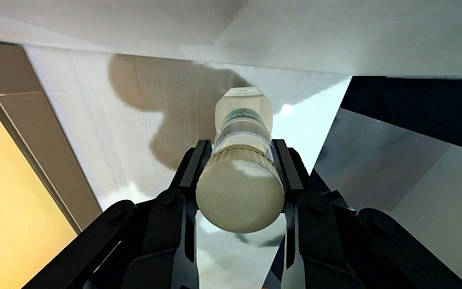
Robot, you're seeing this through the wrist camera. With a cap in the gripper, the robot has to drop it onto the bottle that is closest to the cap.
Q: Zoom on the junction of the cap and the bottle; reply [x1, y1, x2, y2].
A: [160, 120, 300, 260]
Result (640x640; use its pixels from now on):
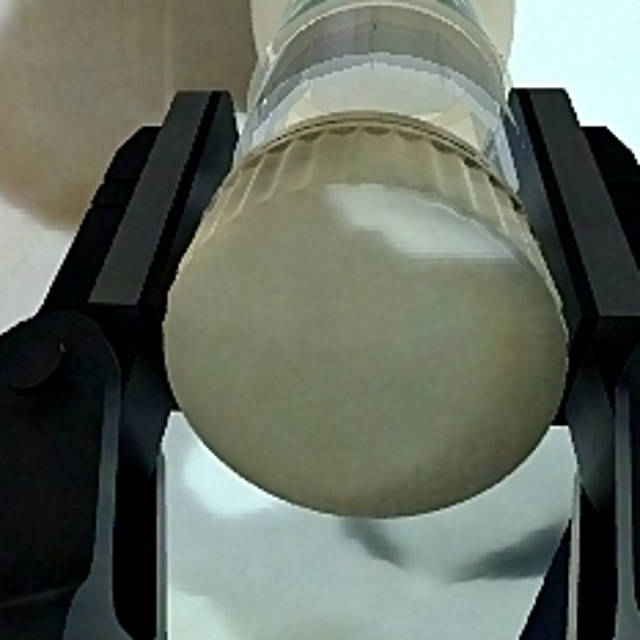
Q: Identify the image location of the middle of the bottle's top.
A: [378, 188]
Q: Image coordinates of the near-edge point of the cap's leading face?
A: [369, 108]
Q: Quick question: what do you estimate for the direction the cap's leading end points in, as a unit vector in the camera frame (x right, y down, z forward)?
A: [0.09, -0.30, 0.95]
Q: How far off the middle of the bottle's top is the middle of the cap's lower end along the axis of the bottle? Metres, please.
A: 0.008 m
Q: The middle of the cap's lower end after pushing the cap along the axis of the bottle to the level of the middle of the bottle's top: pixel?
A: [366, 229]
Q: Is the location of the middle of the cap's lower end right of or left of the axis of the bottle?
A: Left
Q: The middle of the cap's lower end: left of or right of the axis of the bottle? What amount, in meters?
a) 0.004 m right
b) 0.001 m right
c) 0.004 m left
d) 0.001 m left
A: d
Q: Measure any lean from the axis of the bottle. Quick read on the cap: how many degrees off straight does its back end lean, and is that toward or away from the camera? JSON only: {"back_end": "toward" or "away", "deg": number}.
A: {"back_end": "toward", "deg": 9}
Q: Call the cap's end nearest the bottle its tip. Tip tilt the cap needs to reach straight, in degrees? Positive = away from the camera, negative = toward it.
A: -9°
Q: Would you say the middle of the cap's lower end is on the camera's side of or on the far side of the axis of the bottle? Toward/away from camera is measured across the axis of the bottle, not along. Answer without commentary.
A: Far side
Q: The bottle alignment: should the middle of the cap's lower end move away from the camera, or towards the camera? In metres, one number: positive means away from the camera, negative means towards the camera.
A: -0.007
